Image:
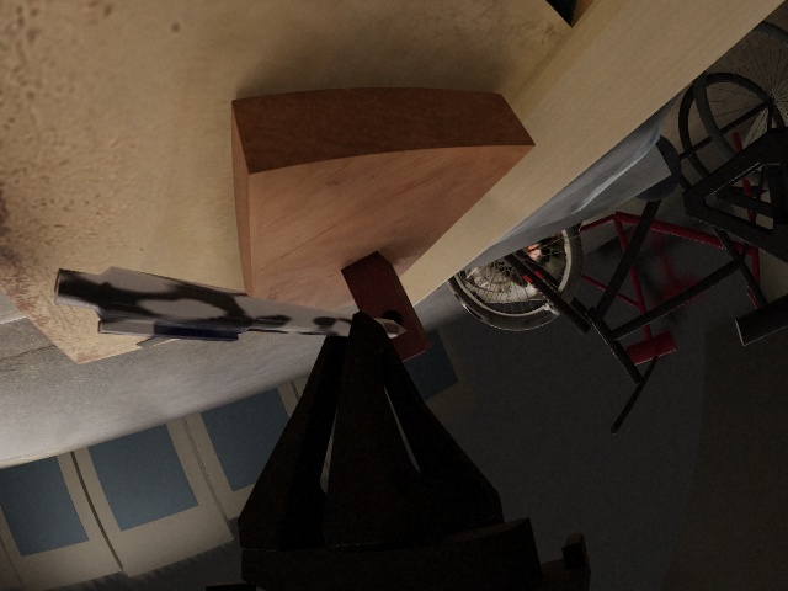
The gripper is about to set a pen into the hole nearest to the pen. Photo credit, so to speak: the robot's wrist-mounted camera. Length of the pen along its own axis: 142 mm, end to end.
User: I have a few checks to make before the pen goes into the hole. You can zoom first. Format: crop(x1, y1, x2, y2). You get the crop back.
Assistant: crop(350, 290, 480, 420)
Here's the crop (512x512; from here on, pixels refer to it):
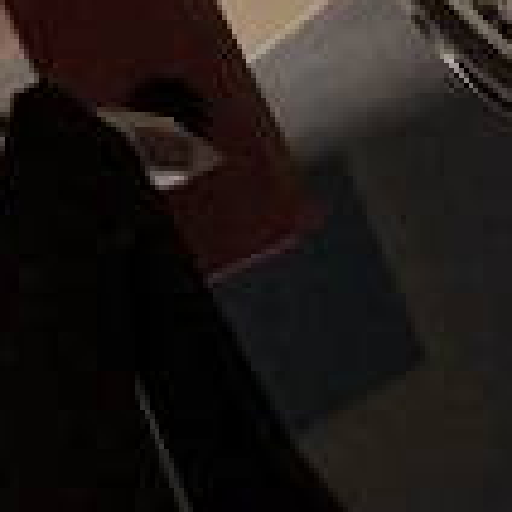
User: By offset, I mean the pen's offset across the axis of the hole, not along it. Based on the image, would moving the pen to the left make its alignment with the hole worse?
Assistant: No
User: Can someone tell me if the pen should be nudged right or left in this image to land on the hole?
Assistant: It should be nudged left.
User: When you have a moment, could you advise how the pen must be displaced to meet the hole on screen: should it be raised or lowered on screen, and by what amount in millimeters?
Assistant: Raised, 5.0 mm
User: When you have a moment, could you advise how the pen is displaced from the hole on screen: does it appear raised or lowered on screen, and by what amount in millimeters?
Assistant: Lowered, 5.0 mm
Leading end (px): [219, 159]
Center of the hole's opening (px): [163, 118]
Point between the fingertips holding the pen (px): [27, 133]
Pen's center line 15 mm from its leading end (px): [164, 153]
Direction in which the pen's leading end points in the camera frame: [0.43, 0.13, 0.89]
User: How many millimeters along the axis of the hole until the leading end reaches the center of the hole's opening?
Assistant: Unclear when looking along the axis: about 0 to 11 mm. A look from the side would help.
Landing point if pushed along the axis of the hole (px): [222, 159]
